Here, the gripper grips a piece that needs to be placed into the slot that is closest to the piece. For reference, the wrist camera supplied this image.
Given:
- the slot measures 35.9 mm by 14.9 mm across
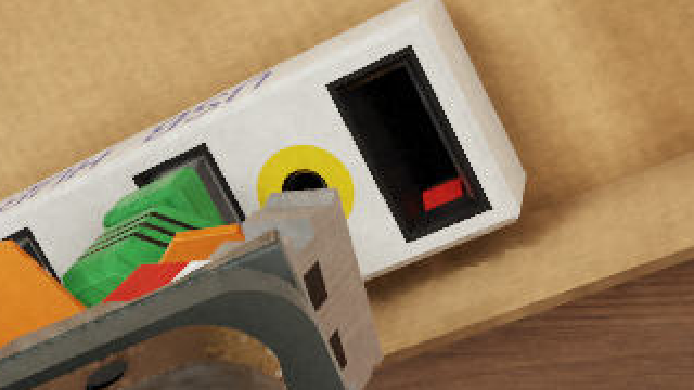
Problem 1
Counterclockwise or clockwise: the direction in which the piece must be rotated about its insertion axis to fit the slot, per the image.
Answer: counterclockwise
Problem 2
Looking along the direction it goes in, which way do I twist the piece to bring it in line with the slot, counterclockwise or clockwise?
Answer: Twist it 14° counterclockwise.
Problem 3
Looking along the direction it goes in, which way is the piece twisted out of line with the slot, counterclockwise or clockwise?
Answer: It's twisted 14° clockwise out of line.
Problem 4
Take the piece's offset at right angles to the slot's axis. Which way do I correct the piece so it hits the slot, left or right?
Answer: right
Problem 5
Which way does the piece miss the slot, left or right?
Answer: left
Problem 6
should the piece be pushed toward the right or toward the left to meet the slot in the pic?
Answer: toward the right
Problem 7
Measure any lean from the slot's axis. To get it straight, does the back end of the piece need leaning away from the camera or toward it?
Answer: Toward the camera
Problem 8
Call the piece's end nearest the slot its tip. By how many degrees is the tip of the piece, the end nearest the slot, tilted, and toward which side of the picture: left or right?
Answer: 8° to the right
